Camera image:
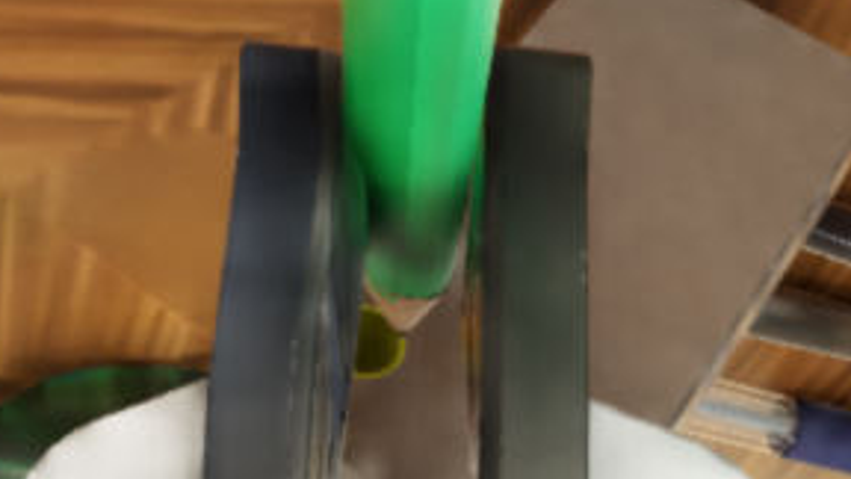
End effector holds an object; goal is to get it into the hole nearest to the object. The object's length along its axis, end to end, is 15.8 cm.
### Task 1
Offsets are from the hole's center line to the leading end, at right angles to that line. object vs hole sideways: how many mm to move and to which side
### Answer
3.7 mm, left

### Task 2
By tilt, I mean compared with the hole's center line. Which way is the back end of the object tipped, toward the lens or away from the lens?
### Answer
Toward the lens

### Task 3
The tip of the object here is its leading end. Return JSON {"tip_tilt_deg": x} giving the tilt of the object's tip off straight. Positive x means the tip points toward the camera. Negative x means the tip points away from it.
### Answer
{"tip_tilt_deg": -11}
